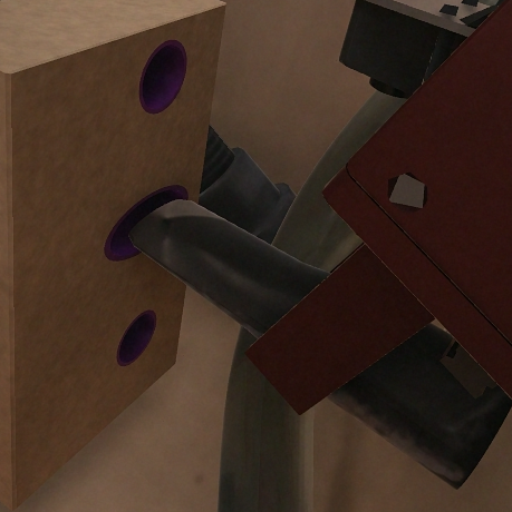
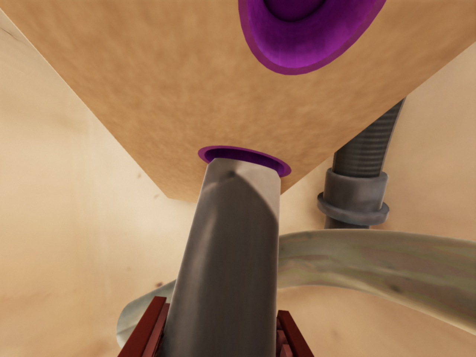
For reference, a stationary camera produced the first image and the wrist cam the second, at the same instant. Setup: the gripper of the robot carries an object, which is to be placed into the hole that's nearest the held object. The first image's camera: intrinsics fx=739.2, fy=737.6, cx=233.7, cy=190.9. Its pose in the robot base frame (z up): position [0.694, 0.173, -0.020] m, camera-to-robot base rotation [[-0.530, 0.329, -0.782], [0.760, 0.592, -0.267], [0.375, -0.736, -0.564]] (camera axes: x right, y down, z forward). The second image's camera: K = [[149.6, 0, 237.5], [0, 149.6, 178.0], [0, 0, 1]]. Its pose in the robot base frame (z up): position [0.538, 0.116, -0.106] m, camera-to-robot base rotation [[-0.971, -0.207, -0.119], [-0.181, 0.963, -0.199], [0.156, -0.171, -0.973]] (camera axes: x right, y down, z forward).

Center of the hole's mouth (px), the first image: [149, 221]
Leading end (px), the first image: [156, 217]
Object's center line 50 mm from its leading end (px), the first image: [288, 303]
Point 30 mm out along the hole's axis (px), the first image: [227, 261]
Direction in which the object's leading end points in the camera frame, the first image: [-0.81, -0.49, 0.33]
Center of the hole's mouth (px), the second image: [245, 164]
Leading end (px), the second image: [246, 165]
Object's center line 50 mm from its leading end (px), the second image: [224, 310]
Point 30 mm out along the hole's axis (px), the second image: [236, 234]
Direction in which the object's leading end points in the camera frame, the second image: [0.15, -0.93, 0.32]
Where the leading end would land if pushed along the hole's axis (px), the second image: [246, 160]
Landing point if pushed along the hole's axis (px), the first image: [149, 214]
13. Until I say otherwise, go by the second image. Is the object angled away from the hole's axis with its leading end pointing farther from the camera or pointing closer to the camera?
Closer
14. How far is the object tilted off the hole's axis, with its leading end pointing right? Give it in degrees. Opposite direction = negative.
1
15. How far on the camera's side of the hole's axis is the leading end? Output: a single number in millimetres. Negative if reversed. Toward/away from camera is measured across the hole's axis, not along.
3.0
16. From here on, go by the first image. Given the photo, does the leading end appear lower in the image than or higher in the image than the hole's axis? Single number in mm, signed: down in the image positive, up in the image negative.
-2.3
